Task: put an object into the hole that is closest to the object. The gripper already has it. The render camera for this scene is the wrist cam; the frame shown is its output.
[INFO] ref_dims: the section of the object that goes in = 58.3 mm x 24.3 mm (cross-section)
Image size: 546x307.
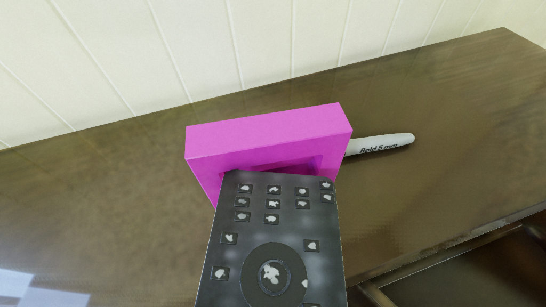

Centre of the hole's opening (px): (272, 174)
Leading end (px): (278, 182)
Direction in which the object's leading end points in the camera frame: [0.06, -0.80, 0.59]
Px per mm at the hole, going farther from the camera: 0.9
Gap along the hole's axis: 7.3 mm
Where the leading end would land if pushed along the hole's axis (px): (275, 171)
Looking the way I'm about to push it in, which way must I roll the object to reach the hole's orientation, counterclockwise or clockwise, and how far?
Counterclockwise, 5°.
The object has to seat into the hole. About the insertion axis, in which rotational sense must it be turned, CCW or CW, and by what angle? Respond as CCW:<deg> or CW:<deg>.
CCW:5
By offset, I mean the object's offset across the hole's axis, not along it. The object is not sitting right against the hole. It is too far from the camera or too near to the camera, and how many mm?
Too near to the camera, by 2.7 mm.
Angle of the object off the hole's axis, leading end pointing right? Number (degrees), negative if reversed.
14
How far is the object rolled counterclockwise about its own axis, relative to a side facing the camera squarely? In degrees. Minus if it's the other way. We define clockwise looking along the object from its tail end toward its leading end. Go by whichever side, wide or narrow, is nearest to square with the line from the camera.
-2
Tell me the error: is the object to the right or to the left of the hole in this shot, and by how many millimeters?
To the right, 2.4 millimeters
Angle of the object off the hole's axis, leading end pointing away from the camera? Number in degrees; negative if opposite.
2
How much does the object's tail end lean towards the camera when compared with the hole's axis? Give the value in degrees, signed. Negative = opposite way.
2
